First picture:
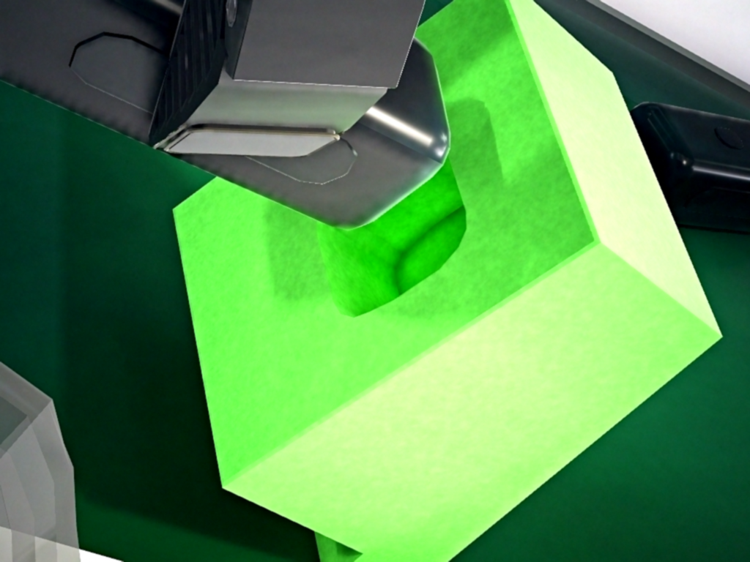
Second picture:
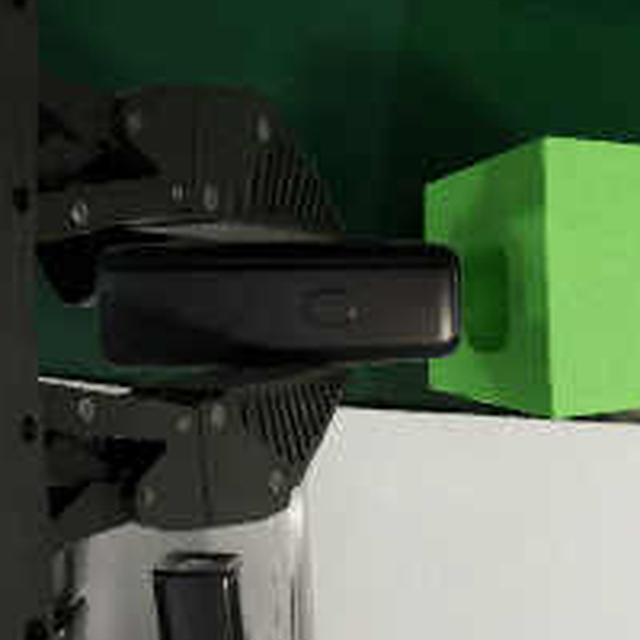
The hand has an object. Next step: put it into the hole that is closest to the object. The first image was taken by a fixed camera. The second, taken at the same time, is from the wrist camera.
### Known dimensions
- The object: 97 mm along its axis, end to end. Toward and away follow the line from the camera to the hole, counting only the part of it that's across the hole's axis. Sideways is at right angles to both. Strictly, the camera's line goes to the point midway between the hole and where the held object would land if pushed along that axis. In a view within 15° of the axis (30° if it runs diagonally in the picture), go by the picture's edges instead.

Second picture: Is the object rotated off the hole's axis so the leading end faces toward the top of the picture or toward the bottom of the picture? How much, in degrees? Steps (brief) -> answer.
Leading end at (453, 297)
50 mm back along its center line: (275, 302)
If it were straight, that would be at (277, 300)
The difference has a component of 1.1 px toward the bottom of the picture
At about 3.79 px/mm, that's 1.1 / 3.79 = 0.3 mm
Its tail end leans asin(0.3 / 50) = 0° that way
=> 0°
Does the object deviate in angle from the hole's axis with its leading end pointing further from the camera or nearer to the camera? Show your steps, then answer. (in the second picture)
If it were straight, the object would be seen about 68° from end-on
It's seen about 76° from end-on
Its tail end leans 76 - 68 = 8° further from the camera, so its leading end points nearer to the camera
=> nearer
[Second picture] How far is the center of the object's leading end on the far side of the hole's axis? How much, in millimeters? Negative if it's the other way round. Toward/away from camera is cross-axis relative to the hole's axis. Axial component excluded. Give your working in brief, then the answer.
The second picture: leading end at (453, 297), hole at (484, 296)
The first picture: leading end at (396, 144), hole at (388, 223)
Let g be the gap along the axis, d the offset away from the second picture's camera, and s the offset downward in the second picture
s ≈ 0.1 mm
In the second picture it looks 8.8 mm out along the axis: 0.91 g + 0.42 d = 8.8
In the first picture it looks -13.2 mm across the axis (down is positive): 0.87 d + 0.5 s = -13.2
Solving: g = 16.7 mm, d = -15.2 mm
=> -15.2
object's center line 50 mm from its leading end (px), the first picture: (188, 40)
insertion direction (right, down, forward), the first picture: [0.61, 0.39, 0.68]
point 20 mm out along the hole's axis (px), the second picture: (423, 298)
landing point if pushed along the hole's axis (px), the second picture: (505, 296)
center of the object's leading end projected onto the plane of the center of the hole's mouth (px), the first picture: (448, 182)
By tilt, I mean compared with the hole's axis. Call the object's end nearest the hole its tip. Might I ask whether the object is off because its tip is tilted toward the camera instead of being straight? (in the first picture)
Yes
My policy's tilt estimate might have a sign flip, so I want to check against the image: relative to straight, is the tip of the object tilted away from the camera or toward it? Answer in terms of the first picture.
The tip is tilted toward the camera.
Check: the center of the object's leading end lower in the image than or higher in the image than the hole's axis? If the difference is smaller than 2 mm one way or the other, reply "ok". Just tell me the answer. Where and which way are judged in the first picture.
higher
